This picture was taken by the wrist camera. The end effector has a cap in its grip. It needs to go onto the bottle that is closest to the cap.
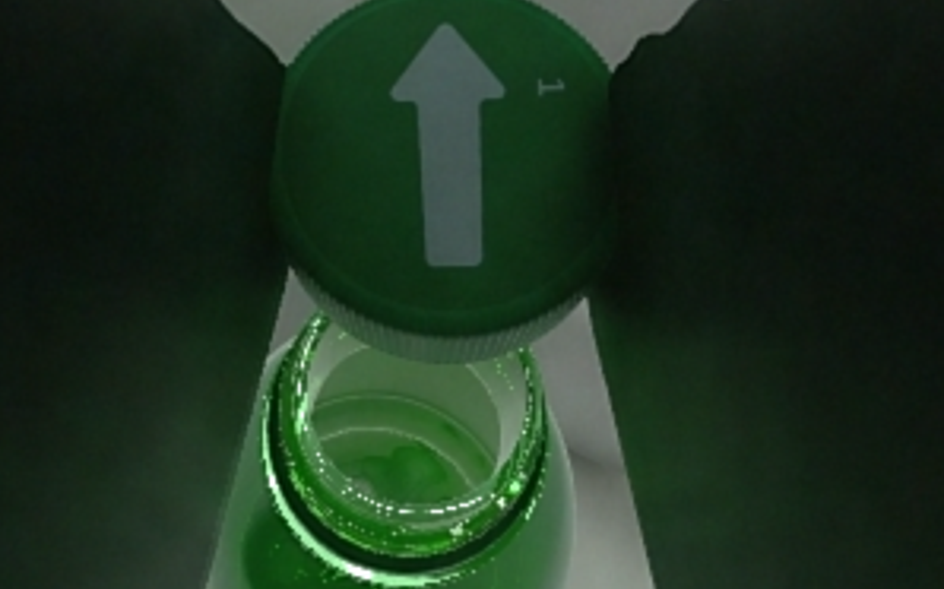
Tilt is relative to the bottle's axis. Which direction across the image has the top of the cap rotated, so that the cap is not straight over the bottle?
Left

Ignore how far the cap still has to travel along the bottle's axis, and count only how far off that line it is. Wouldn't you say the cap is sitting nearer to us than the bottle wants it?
No

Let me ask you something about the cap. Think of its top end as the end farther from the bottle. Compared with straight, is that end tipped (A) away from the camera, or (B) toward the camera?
B
